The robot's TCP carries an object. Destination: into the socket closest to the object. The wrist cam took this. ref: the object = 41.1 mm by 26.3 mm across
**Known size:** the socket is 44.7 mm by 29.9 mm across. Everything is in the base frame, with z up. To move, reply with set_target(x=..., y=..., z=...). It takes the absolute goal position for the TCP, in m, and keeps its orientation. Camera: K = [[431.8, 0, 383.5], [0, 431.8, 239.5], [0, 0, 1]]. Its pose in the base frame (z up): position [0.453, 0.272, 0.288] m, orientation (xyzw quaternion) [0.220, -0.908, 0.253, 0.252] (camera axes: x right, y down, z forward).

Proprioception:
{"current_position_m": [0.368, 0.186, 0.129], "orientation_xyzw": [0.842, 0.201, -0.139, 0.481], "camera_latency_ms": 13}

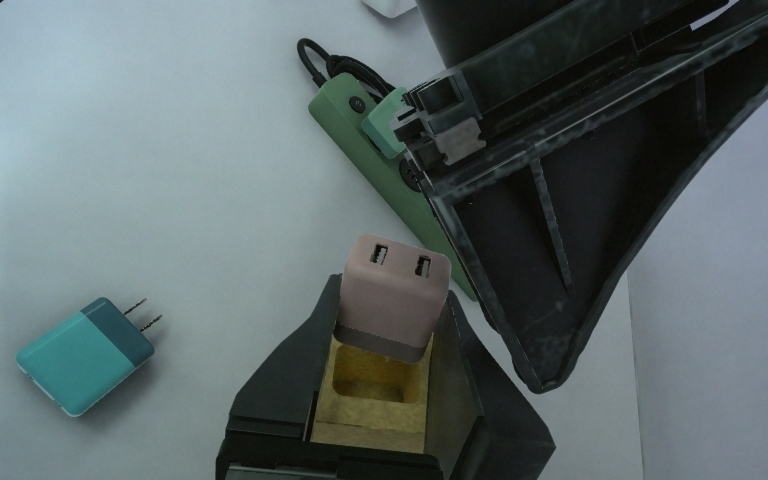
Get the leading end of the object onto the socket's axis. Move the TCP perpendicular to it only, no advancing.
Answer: set_target(x=0.364, y=0.182, z=0.130)
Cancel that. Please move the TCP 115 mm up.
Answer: set_target(x=0.368, y=0.186, z=0.244)
